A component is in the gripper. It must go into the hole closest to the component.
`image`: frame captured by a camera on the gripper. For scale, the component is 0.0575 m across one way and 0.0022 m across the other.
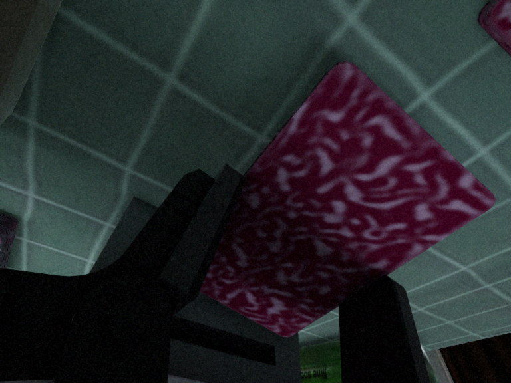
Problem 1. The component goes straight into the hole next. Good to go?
No. Swing the component's tail end 7.6° down in the image and 4.3° towards the camera, pivoting on its leading end. Twist it 10.5° counterclockwise, as seen from its tail end. Shift the component 9.9 mm down in the image and 2.9 mm away from the camera. Then guide it straight in.
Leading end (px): (228, 306)
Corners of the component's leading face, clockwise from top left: (168, 270), (282, 334), (282, 339), (166, 275)
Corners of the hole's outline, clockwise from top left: (152, 309), (275, 346), (275, 366), (145, 331)
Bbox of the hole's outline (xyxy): [145, 309, 275, 366]
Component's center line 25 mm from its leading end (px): (266, 273)
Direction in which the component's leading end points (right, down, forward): [-0.59, 0.67, 0.45]
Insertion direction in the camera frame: [-0.60, 0.57, 0.56]
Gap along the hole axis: 18.1 mm
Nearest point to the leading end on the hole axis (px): (243, 328)
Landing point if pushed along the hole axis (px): (205, 319)
